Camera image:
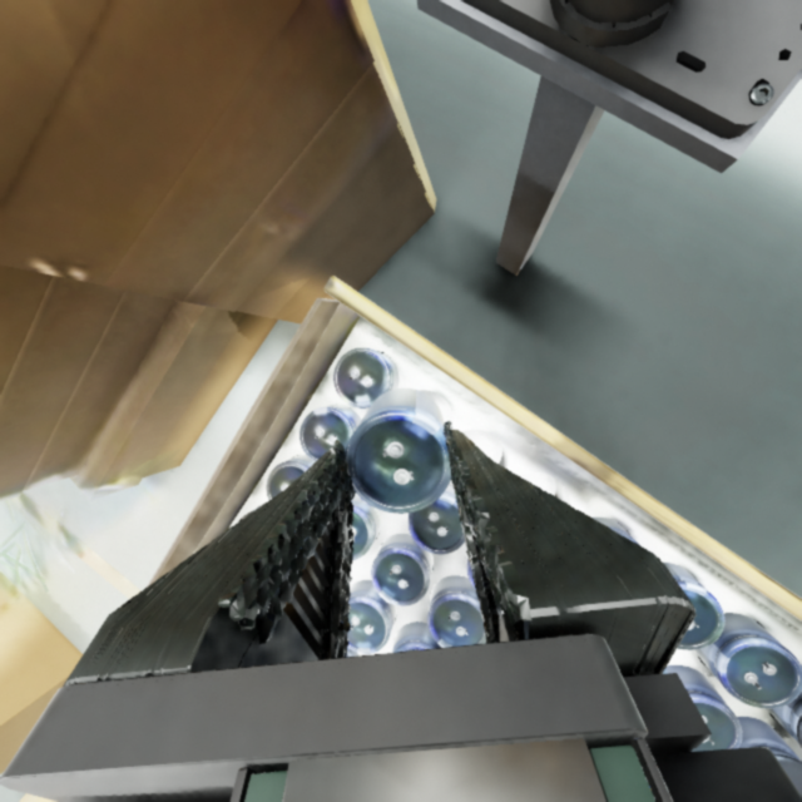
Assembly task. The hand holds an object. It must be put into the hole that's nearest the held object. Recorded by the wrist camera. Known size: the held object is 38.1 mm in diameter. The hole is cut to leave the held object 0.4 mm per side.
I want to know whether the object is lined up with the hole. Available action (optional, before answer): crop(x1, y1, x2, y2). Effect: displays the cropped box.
crop(320, 340, 500, 520)
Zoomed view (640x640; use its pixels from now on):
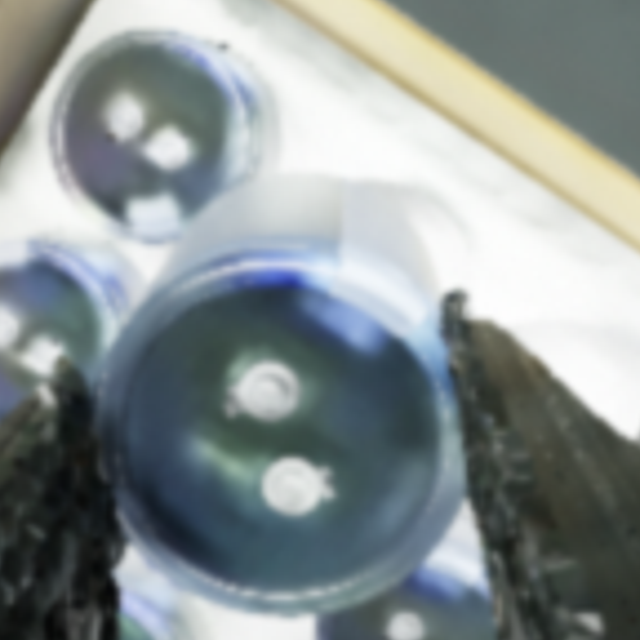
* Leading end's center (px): (301,306)
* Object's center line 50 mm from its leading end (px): (281,443)
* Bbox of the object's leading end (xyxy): [164, 169, 441, 437]
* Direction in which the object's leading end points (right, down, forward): [0.05, -0.19, 0.98]
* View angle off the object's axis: 16 degrees
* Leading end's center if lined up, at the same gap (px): (312,330)
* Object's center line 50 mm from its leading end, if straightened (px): (210,369)
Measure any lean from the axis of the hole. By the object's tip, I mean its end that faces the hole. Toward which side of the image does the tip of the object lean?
Left
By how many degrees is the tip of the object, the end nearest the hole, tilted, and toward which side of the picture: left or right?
8° to the left
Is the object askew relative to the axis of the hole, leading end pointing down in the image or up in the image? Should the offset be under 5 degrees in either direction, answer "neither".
Up
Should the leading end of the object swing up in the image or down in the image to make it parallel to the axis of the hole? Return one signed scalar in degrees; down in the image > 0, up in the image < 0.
8
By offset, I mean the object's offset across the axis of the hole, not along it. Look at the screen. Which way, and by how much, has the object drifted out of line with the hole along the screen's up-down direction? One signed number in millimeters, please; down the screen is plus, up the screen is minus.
-3.3 mm
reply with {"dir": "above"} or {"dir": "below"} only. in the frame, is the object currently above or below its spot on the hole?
{"dir": "above"}
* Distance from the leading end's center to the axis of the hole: 3.6 mm
